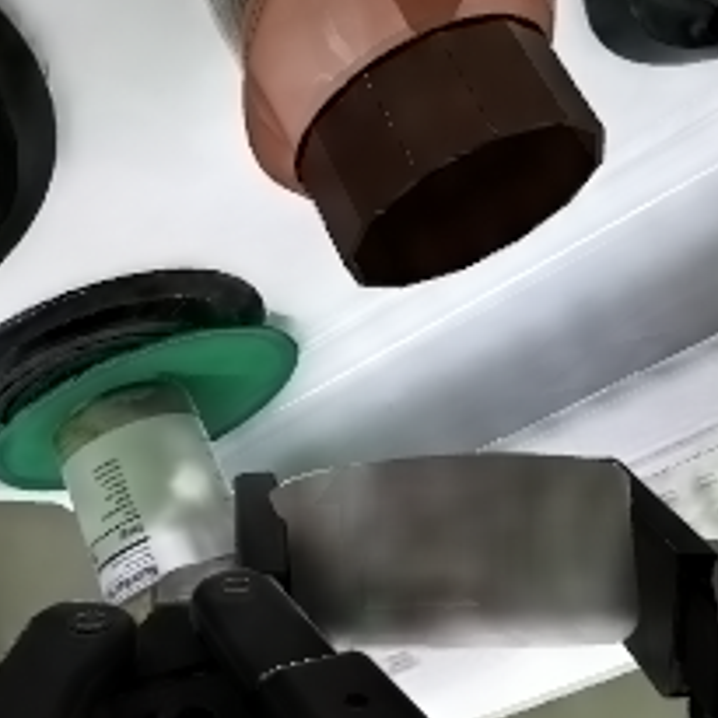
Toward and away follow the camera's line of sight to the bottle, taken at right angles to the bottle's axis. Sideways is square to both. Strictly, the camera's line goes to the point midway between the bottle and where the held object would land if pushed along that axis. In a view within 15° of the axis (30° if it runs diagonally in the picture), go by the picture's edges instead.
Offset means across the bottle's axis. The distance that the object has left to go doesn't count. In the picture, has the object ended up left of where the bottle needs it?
Yes
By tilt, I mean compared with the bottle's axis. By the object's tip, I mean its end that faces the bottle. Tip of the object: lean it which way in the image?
Left
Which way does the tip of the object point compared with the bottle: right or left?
Right
